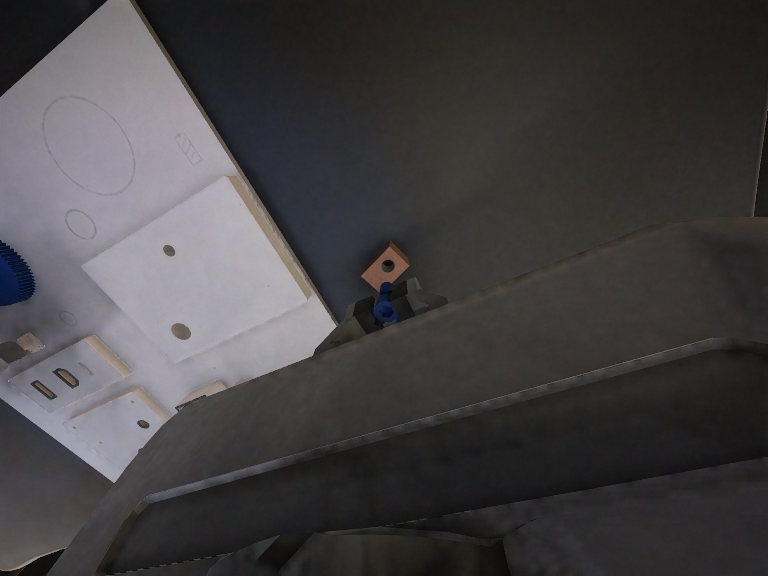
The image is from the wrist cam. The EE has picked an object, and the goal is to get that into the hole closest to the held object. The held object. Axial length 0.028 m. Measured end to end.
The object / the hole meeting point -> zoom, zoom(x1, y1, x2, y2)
zoom(330, 240, 430, 340)
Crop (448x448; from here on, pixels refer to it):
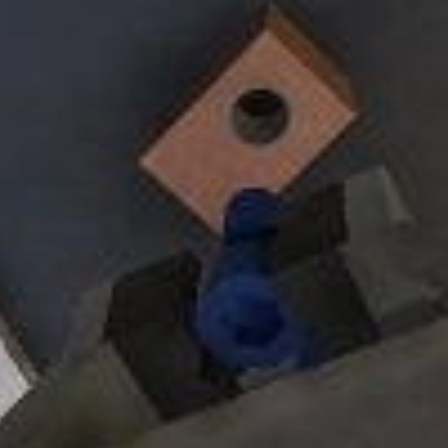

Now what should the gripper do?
Tilt the object's back end 6° toward the viewer, pivoting on its leading end. Shift the object 3.3 mm toward the viewer. Then push it straight in.

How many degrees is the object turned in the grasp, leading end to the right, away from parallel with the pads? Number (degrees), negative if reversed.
0
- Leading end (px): [254, 212]
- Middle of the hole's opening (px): [259, 117]
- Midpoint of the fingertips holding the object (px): [257, 266]
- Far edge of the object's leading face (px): [253, 239]
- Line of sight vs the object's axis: 27°
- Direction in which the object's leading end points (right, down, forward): [0.04, -0.46, 0.89]

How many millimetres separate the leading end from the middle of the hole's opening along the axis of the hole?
Unclear from this far: probably 31 to 51 mm. A closer look would help.
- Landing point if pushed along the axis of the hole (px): [258, 136]
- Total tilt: 6°
